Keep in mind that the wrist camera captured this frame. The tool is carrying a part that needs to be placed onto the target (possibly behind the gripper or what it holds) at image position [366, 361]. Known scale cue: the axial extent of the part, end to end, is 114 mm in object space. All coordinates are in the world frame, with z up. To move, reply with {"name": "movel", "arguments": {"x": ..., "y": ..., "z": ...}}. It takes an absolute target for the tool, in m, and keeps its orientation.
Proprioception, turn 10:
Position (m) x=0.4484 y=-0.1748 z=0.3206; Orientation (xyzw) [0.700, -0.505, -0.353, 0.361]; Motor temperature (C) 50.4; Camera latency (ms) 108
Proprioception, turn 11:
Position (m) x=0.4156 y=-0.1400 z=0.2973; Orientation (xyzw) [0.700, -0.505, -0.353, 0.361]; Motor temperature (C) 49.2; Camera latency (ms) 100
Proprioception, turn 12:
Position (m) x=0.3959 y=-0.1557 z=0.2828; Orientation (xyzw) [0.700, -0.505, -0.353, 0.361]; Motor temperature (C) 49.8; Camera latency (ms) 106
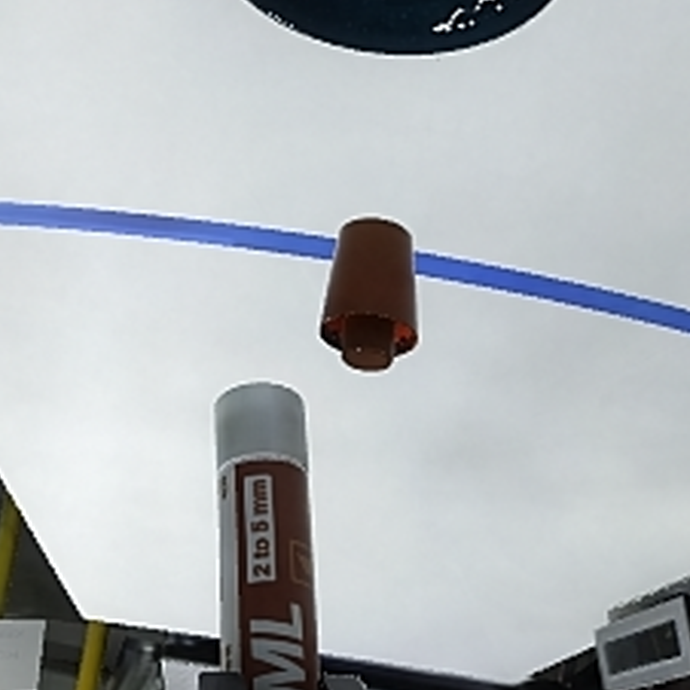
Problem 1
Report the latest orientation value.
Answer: [0.700, -0.505, -0.353, 0.361]

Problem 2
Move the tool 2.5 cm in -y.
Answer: {"name": "movel", "arguments": {"x": 0.3959, "y": -0.1807, "z": 0.2828}}
